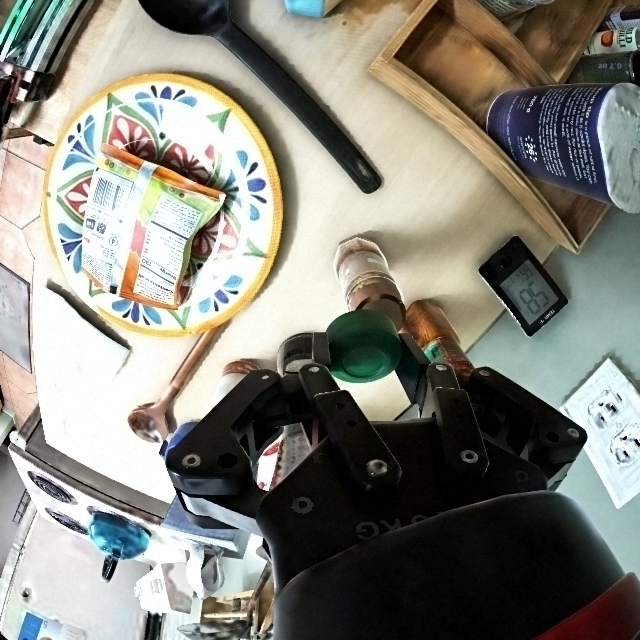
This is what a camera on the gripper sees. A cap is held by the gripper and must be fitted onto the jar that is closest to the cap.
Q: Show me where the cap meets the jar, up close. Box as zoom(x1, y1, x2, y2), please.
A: zoom(270, 260, 420, 410)
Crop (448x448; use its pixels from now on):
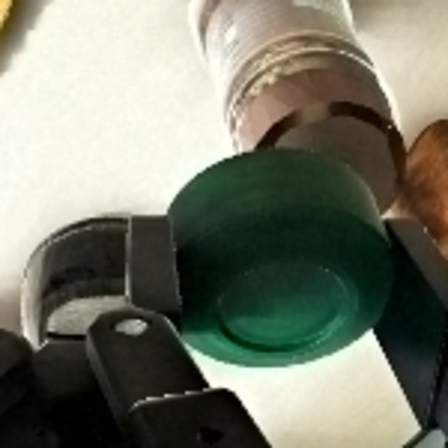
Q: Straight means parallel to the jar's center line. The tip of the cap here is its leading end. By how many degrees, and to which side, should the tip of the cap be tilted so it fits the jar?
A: 3.8° to the left
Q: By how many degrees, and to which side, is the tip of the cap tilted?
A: 3.8° to the right
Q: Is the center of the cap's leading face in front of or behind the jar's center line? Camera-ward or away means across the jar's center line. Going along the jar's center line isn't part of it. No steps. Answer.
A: In front
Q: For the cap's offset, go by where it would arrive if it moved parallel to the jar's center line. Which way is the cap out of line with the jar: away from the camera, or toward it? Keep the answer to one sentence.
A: It is out of line toward the camera.
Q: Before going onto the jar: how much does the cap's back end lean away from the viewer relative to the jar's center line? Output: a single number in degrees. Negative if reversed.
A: 7.6
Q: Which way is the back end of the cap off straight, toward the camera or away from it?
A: Away from the camera, by 7.6°.
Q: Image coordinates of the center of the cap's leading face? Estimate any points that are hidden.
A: [270, 231]
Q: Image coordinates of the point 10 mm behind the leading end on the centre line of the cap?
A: [276, 270]
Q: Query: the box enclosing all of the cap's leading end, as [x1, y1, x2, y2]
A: [161, 146, 377, 305]
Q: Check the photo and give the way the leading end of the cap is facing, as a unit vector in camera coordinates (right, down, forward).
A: [-0.02, -0.65, 0.76]
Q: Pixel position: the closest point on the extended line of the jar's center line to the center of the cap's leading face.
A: [354, 249]
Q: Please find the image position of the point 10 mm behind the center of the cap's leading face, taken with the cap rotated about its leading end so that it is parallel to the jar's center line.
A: [278, 264]
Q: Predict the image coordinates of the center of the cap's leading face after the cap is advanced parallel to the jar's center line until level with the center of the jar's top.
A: [252, 159]
